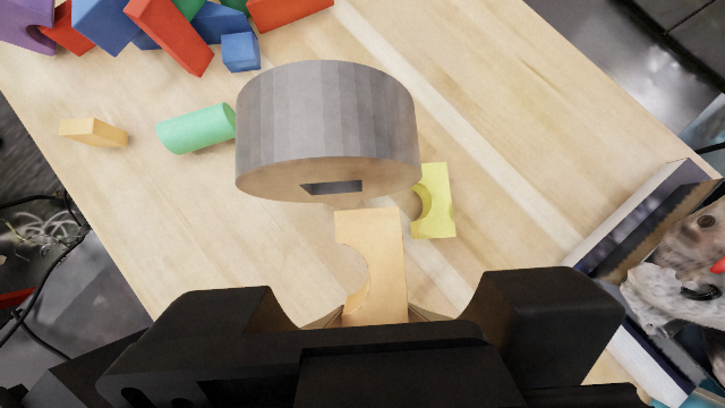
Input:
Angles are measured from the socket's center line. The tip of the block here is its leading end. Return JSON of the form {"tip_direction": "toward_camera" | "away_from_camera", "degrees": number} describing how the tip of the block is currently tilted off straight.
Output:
{"tip_direction": "toward_camera", "degrees": 5}
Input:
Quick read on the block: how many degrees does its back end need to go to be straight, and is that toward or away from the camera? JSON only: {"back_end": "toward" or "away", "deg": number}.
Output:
{"back_end": "toward", "deg": 5}
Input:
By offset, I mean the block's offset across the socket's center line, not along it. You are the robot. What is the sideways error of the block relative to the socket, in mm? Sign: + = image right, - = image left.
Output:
+21.1 mm
